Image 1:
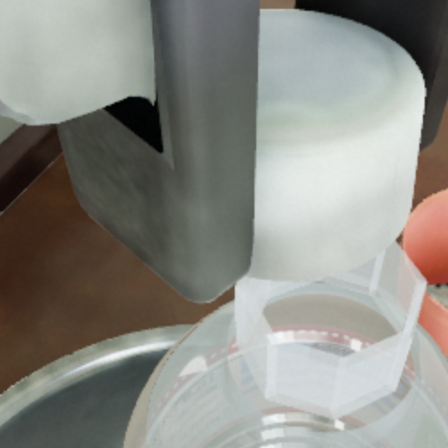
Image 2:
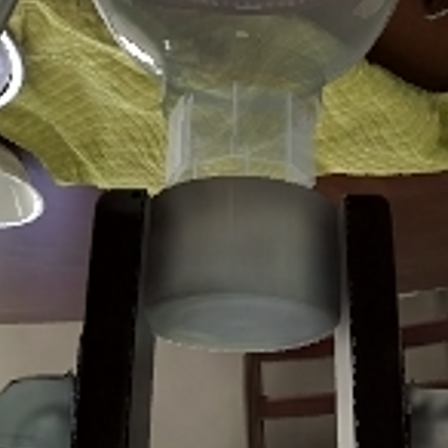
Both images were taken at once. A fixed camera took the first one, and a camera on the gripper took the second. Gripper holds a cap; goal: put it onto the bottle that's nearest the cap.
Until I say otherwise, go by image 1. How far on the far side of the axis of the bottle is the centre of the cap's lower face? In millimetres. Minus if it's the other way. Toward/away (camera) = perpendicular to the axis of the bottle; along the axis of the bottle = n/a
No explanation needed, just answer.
+6
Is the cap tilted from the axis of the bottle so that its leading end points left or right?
right
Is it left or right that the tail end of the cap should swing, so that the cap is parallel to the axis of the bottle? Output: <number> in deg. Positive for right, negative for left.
+3.6
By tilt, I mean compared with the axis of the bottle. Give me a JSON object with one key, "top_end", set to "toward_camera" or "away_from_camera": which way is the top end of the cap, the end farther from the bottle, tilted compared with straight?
{"top_end": "away_from_camera"}
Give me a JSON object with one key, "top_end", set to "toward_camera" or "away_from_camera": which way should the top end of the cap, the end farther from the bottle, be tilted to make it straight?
{"top_end": "toward_camera"}
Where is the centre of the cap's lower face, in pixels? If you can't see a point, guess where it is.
x=289, y=191
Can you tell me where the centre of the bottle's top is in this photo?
x=334, y=284
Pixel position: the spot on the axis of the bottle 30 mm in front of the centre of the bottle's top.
x=364, y=85
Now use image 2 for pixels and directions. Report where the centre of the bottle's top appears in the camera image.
x=239, y=185
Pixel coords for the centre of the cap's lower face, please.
x=240, y=220
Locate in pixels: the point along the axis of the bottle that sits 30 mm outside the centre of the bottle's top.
x=235, y=365
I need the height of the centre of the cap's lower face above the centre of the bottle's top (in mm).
10 mm
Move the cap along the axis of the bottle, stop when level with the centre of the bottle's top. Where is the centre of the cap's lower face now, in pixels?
x=242, y=162
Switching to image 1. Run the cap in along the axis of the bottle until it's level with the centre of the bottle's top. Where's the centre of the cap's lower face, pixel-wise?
x=286, y=244
